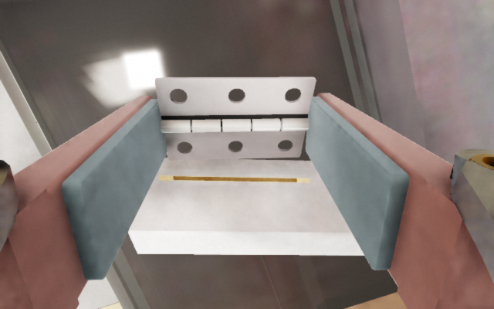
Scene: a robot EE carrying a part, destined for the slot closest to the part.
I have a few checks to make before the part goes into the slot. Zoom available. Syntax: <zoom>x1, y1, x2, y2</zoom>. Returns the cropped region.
<zoom>150, 40, 360, 250</zoom>
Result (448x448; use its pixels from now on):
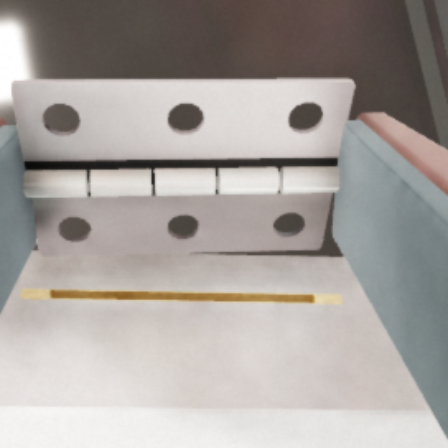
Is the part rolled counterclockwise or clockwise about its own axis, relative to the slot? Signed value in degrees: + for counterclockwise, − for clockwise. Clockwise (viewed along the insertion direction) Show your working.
Across its leading end, its midline runs from (39, 254) to (320, 247)
Matched to the slot, that would run from (41, 248) to (322, 253)
So it's rolled about 4° counterclockwise
Answer: +4
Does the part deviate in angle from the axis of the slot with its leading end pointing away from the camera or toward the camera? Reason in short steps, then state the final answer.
Leading end at (182, 251)
30 mm back along its center line: (186, 99)
If it were straight, that would be at (186, 108)
The difference has a component of 9.3 px away from the camera
At about 4.08 px/mm, that's 9.3 / 4.08 = 2.3 mm
Its rear end leans asin(2.3 / 30) = 4° that way, so its leading end points toward the camera
Answer: Toward
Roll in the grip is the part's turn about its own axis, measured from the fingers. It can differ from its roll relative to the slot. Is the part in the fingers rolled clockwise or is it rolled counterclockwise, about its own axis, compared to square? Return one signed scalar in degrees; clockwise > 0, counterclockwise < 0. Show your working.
Across its leading end, its midline runs from (39, 254) to (320, 247)
Square in the fingers, that would run from (40, 250) to (321, 251)
So it's rolled about 2° counterclockwise
Answer: -2
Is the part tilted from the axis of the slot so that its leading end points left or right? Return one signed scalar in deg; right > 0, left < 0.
0
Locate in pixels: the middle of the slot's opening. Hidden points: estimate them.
(182, 296)
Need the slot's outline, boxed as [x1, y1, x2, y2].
[48, 290, 315, 302]
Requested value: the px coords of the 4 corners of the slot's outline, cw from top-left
(49, 290), (314, 294), (315, 302), (48, 298)
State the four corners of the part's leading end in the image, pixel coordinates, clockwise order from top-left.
(40, 252), (319, 245), (321, 250), (39, 257)
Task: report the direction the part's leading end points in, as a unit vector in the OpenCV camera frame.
[-0.04, 0.74, 0.67]
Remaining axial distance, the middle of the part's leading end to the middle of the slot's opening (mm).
12.3 mm
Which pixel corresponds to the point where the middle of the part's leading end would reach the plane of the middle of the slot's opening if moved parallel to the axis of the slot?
(181, 295)
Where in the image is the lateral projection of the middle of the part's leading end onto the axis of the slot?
(184, 252)
